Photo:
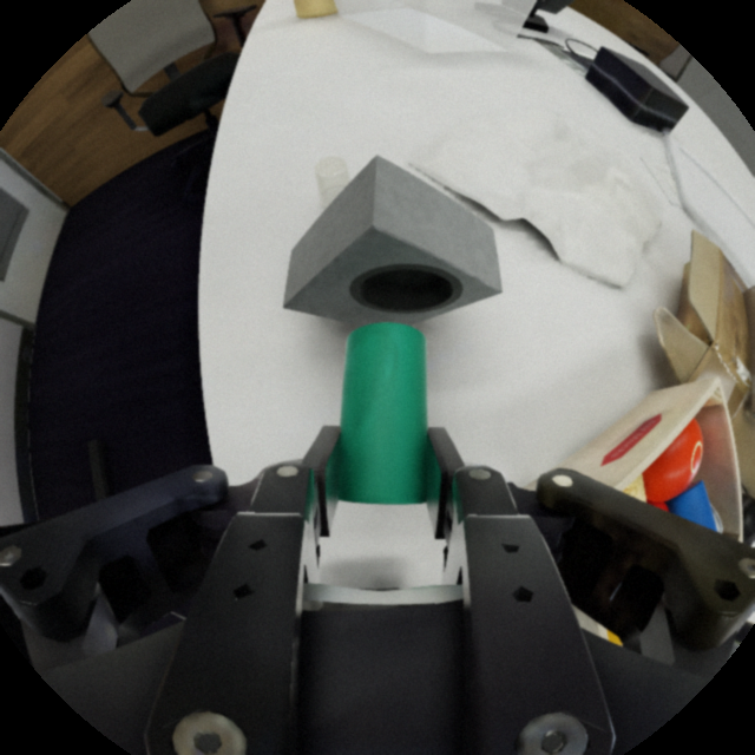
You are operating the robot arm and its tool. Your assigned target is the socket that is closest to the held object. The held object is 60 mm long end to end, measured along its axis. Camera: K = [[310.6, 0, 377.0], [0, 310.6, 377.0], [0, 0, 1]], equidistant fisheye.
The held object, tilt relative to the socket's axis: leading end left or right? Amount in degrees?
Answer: left, 0.4°

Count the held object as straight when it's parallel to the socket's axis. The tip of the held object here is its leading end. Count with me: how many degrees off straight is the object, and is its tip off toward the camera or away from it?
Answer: 10.4 degrees, away from the camera.

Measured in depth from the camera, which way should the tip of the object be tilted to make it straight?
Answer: Toward the camera

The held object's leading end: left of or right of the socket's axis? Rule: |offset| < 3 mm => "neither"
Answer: left

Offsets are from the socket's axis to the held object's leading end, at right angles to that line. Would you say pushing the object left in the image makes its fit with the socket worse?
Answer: Yes

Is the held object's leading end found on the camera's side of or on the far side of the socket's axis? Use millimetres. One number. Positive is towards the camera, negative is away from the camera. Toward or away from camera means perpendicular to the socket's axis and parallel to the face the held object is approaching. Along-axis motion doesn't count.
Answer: -5

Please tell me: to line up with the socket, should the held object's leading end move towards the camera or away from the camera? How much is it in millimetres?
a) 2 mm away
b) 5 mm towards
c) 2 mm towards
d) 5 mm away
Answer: b

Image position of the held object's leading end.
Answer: (386, 341)

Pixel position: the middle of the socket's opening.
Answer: (405, 292)

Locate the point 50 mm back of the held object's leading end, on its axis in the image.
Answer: (383, 473)

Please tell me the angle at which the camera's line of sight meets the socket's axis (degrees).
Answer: 64.4°

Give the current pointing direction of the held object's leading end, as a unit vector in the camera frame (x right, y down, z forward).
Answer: [0.03, -0.94, 0.35]

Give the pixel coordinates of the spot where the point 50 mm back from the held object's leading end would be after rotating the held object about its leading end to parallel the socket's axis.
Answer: (382, 472)

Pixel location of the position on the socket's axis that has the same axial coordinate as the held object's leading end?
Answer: (405, 337)

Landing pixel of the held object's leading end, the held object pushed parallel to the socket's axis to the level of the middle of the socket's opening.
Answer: (387, 298)
